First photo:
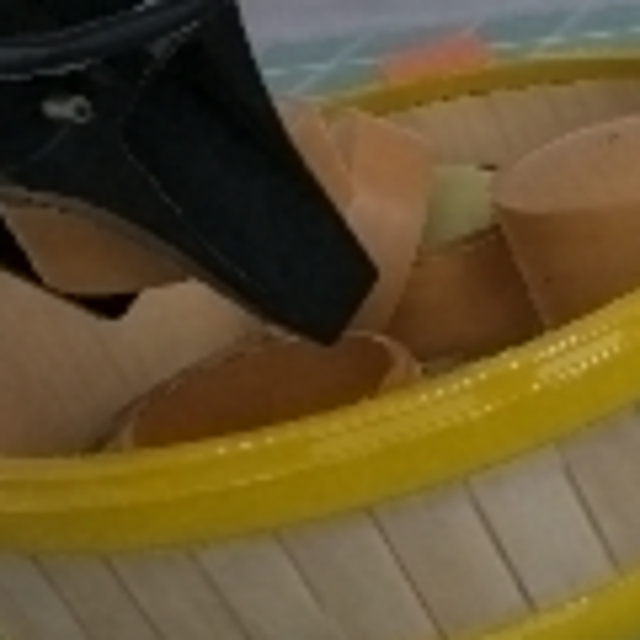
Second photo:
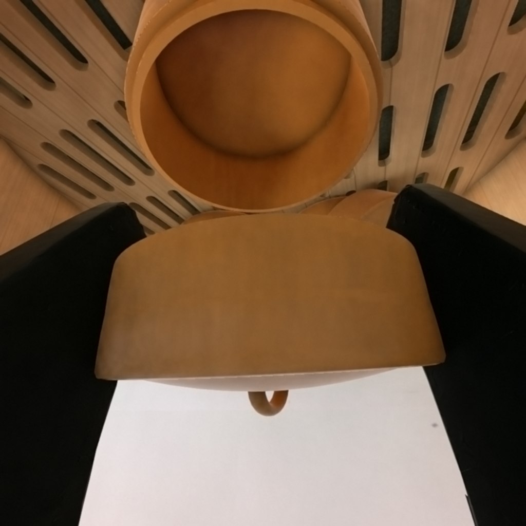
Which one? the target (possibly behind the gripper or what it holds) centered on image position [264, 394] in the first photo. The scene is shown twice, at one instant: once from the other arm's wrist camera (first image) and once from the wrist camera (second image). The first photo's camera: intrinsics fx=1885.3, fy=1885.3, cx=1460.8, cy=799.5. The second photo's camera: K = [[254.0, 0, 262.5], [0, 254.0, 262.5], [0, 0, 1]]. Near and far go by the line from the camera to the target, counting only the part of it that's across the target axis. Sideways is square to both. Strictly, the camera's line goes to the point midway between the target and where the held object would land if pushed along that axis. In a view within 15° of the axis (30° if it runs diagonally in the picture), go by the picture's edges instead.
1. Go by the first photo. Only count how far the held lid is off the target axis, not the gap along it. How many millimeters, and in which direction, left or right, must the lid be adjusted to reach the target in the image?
6.1 mm, left

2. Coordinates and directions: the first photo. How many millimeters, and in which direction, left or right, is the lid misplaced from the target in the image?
6.1 mm, right

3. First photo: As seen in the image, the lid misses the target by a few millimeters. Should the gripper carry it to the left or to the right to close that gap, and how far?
To the left, 6.1 mm

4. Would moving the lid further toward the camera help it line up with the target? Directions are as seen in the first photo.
Yes

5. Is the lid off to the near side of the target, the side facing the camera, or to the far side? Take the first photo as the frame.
far

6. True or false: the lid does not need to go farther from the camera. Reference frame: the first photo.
True
